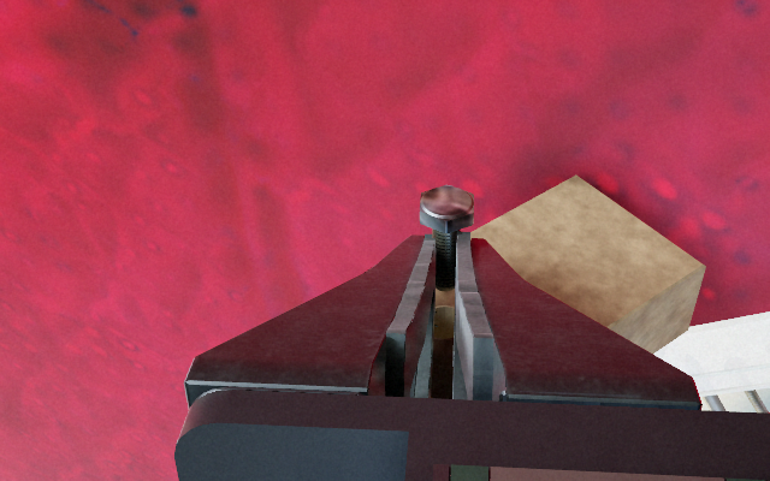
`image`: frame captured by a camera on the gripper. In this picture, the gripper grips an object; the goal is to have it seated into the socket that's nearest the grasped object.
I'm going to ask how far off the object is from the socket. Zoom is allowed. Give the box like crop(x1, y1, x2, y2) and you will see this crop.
crop(360, 120, 600, 360)
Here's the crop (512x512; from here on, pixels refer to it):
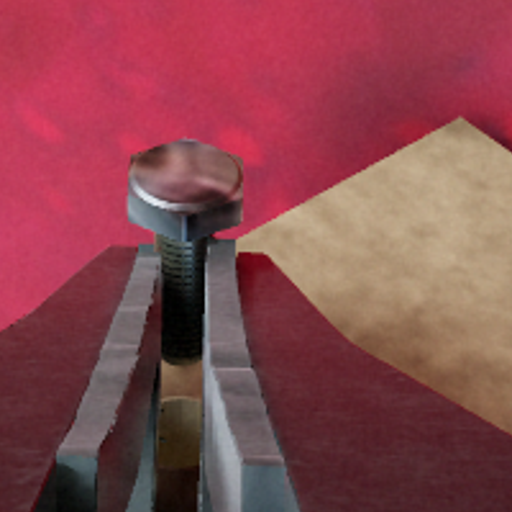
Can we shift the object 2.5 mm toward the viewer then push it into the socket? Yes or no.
No. Tilt the object's tail end 4° toward the viewer, pivoting on its leading end. Then make that move, and slide it straight in.
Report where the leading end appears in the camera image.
(181, 350)
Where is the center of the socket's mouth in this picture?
(180, 432)
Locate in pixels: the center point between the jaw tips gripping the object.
(184, 301)
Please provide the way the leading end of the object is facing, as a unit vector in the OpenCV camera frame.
[0.02, 0.78, 0.63]
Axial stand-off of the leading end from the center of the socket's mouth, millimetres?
8.4 mm
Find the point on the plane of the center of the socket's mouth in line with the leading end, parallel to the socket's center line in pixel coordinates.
(181, 412)
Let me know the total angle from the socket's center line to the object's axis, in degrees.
4
